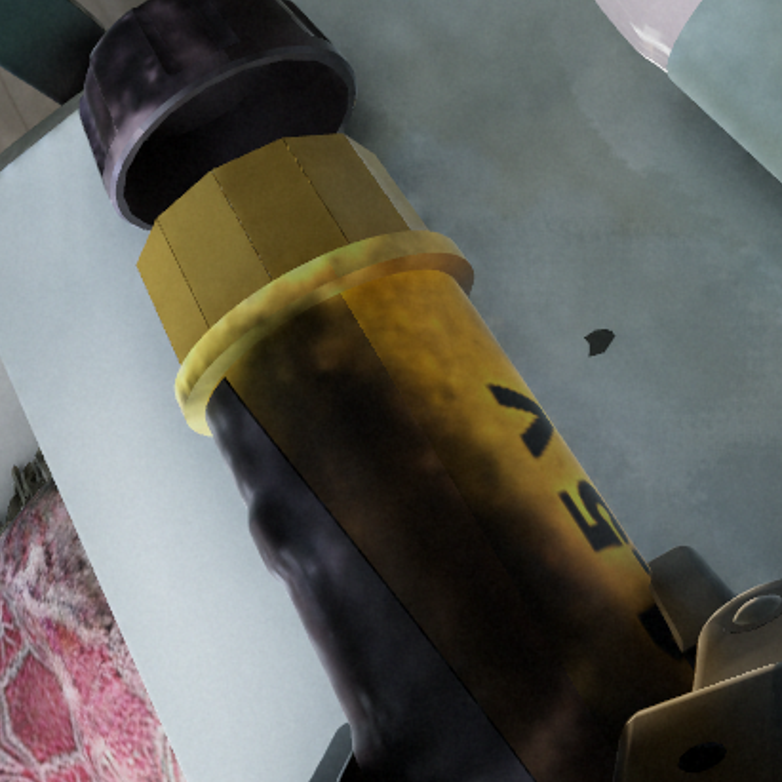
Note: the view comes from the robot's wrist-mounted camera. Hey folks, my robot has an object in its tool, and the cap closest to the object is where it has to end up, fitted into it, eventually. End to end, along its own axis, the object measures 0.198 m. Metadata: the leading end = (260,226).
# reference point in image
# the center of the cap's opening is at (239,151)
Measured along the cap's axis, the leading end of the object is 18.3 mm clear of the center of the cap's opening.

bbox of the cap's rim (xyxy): [124, 59, 348, 228]
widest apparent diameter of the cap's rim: 249 px
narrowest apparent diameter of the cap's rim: 124 px
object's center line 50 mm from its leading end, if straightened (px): (421,500)
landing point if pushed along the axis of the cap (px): (214,148)

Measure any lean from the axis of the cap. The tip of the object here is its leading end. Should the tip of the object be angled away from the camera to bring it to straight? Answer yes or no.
no

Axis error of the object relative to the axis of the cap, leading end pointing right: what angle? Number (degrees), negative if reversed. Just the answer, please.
0.6

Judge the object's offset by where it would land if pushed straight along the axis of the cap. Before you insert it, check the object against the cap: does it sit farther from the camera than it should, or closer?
Closer
